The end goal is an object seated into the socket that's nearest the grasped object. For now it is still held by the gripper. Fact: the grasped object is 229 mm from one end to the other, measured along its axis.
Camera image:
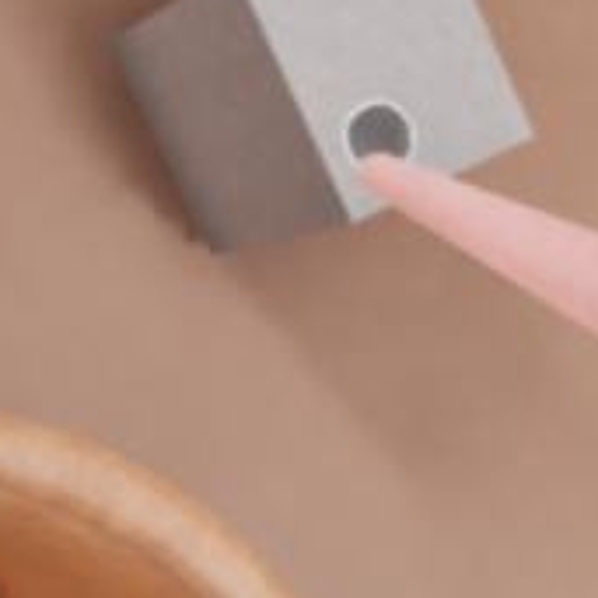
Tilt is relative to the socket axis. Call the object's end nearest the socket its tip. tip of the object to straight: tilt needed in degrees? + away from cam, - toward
-9°
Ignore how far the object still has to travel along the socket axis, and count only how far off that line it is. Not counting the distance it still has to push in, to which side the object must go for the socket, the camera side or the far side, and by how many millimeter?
To the far side, 7.8 mm.
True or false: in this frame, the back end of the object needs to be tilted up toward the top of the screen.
True
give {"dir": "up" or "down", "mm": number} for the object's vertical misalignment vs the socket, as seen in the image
{"dir": "down", "mm": 3.0}
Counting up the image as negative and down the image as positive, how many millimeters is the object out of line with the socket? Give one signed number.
+3.0 mm
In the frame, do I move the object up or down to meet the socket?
up
